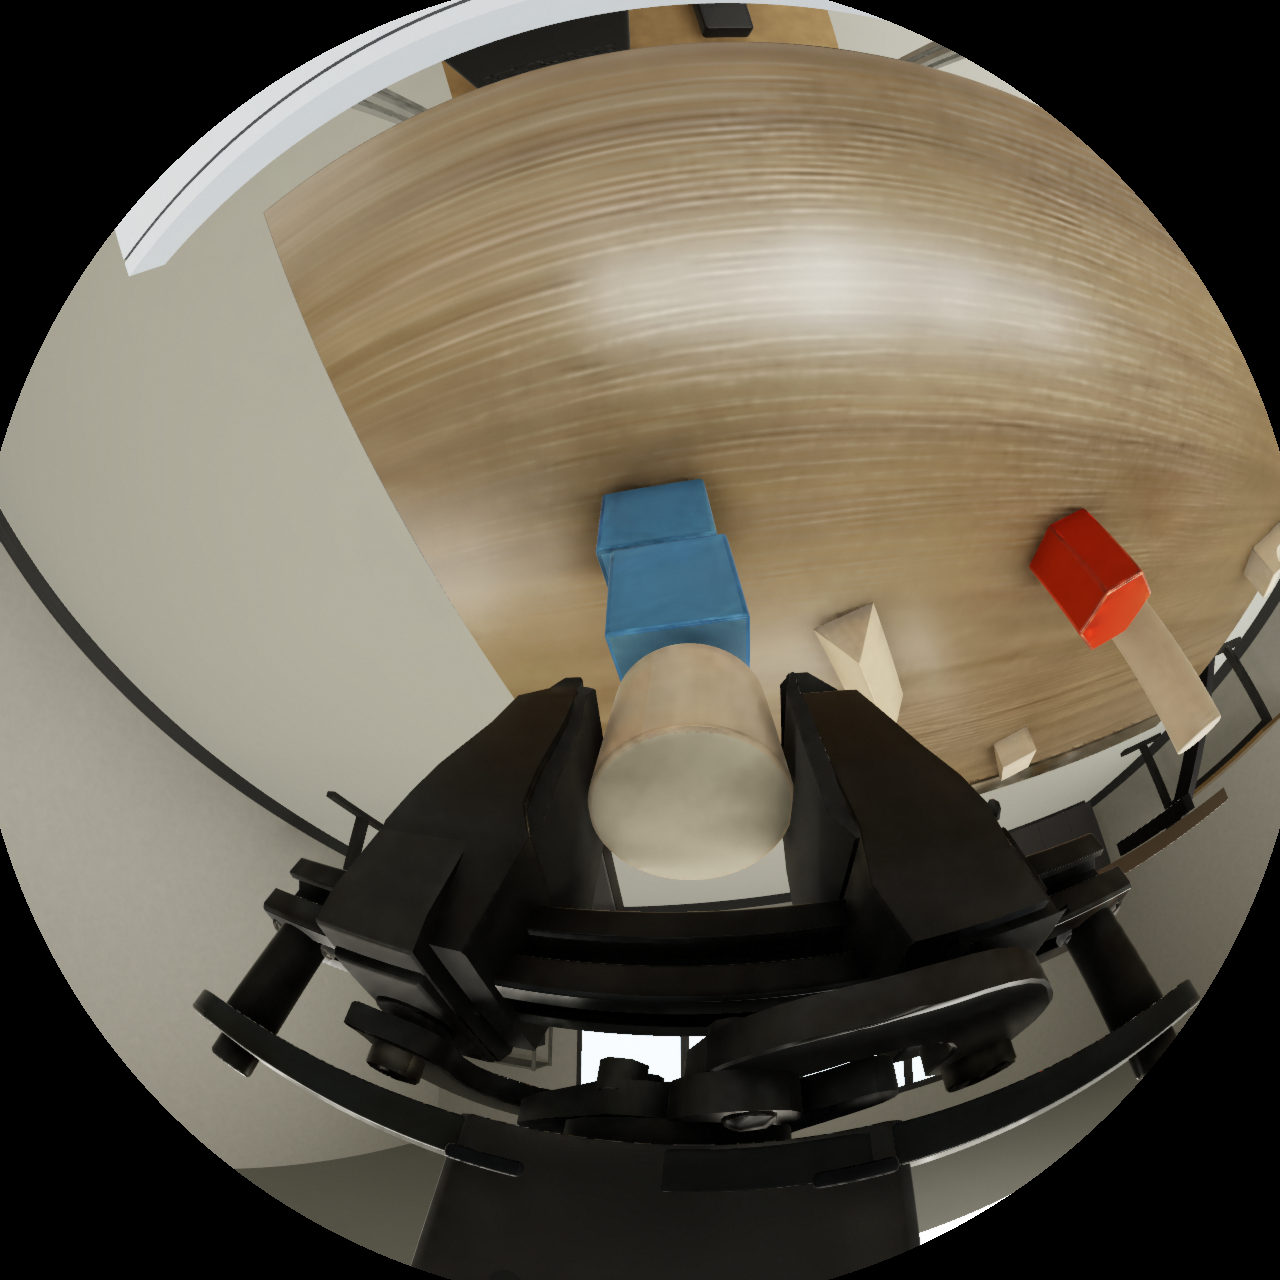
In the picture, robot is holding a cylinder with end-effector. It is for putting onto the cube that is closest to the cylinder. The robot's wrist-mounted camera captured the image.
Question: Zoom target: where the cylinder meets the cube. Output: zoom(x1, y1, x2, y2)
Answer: zoom(480, 480, 850, 850)
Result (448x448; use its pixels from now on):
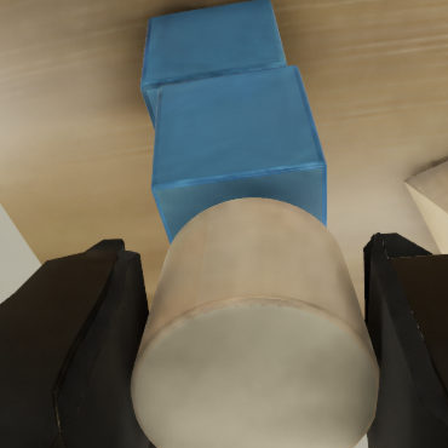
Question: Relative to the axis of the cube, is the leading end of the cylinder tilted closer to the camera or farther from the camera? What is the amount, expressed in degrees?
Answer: farther, 27.0°
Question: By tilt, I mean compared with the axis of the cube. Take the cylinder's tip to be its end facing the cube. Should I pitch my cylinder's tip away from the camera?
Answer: No.
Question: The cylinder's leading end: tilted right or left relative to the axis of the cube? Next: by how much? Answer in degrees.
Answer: right, 2.3°
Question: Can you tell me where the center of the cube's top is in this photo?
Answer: (247, 230)
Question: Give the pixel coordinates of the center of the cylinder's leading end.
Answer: (254, 282)
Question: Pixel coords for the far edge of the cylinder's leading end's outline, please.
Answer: (258, 356)
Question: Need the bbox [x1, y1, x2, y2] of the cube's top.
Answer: [147, 163, 328, 283]
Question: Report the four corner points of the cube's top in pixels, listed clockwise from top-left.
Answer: (147, 186), (328, 163), (328, 266), (182, 283)
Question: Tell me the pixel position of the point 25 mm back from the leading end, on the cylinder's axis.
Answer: (254, 384)
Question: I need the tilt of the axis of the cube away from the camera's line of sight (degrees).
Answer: 51.1°
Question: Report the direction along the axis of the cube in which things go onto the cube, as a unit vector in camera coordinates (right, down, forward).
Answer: [0.00, -0.73, 0.68]
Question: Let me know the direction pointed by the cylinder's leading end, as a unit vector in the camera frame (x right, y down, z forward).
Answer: [0.10, -0.35, 0.93]
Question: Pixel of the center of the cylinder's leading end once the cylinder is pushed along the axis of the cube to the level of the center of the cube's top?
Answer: (249, 220)
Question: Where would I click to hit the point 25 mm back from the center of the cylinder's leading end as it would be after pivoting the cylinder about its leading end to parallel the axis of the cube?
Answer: (265, 433)
